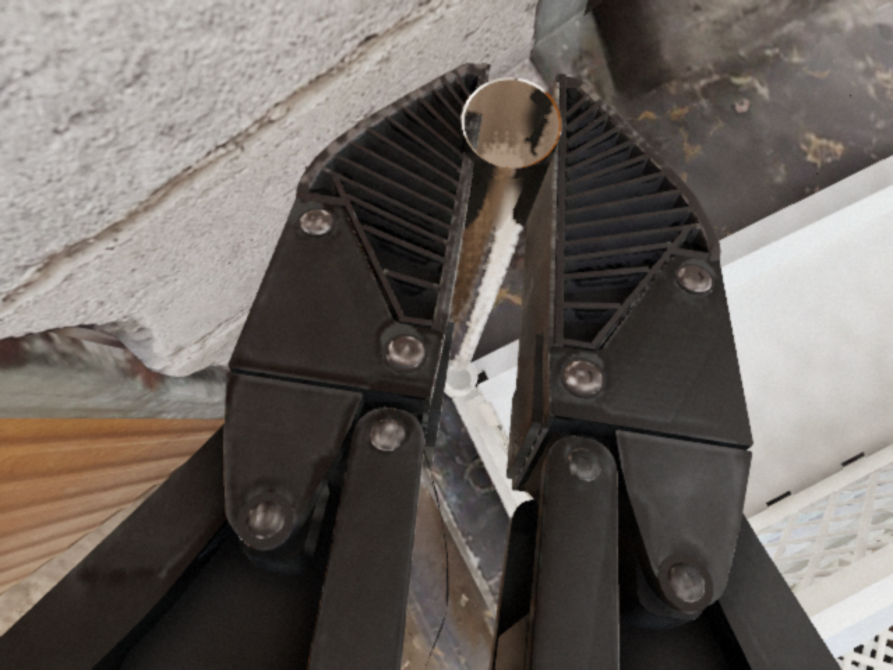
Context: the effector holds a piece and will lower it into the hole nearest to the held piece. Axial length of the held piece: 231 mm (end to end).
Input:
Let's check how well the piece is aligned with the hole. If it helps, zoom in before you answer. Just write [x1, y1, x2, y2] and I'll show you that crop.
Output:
[390, 330, 530, 470]
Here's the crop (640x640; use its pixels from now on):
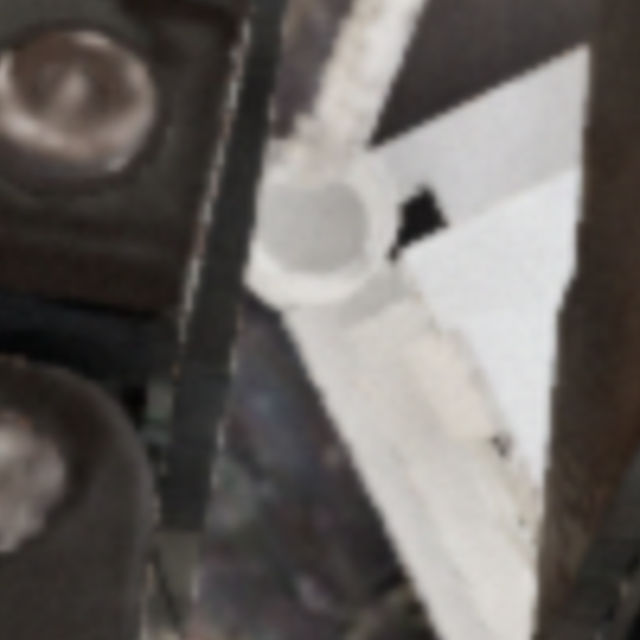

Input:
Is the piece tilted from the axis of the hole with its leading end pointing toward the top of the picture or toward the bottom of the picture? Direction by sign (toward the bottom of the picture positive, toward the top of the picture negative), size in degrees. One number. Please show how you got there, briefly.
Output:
Leading end at (303, 124)
50 mm back along its center line: (322, 48)
If it were straight, that would be at (320, 65)
The difference has a component of 17.5 px toward the top of the picture
At about 9.78 px/mm, that's 17.5 / 9.78 = 1.8 mm
Its tail end leans asin(1.8 / 50) = 2° that way, so its leading end points toward the bottom of the picture
Answer: 2

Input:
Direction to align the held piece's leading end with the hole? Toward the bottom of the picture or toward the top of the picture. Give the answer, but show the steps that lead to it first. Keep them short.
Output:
Leading end at (303, 124), hole at (318, 212)
Gap along the axis ≈ 19.3 mm
Pushed straight in, it lands at (298, 142)
Its miss has a component of 69.7 px toward the top of the picture
Scale that way ≈ 7.85 px/mm
Offset = 69.7 / 7.85 = 8.9 mm
Answer: down

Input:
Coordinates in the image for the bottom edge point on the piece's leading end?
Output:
(304, 189)

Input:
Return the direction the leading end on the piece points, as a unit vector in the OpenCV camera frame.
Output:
[-0.02, 0.19, 0.98]

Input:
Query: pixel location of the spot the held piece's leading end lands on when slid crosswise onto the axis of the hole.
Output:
(324, 198)

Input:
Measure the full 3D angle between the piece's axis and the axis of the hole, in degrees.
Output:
2°
